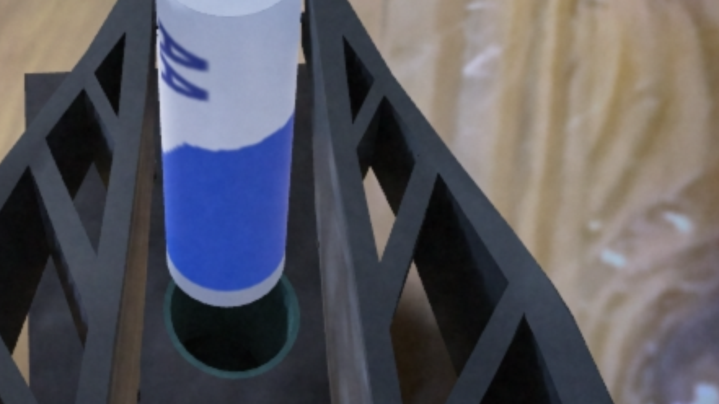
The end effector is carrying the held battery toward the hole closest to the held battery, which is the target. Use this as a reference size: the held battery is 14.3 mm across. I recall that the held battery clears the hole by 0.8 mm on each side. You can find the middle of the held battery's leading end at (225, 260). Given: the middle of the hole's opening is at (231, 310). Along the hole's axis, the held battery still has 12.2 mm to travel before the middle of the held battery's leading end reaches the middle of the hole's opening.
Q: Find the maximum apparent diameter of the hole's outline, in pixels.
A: 125 px

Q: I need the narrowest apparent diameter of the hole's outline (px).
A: 116 px

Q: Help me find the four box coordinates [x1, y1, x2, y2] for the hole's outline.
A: [170, 253, 292, 371]

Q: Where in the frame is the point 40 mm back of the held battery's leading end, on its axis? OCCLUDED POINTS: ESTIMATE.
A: (227, 33)

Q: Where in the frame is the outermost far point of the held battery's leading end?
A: (238, 213)

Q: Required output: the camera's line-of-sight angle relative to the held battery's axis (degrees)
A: 34 degrees

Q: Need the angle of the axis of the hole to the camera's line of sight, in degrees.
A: 22 degrees

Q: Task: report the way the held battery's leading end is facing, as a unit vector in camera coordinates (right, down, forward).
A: [0.03, 0.72, 0.69]

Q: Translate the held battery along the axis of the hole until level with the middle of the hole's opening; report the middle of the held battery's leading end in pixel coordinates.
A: (216, 298)

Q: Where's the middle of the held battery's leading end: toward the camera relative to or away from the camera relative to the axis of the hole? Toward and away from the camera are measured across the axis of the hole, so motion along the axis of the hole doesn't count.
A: Away

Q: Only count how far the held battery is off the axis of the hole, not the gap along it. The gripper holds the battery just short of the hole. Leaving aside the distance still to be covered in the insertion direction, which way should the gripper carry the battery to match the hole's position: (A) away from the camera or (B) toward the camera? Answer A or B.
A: B

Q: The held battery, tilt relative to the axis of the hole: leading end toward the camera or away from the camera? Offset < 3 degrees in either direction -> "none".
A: Toward

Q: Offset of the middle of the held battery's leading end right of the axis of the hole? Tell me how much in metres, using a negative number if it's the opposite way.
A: -0.0022

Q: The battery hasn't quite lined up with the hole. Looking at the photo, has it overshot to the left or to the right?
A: It has overshot to the left.
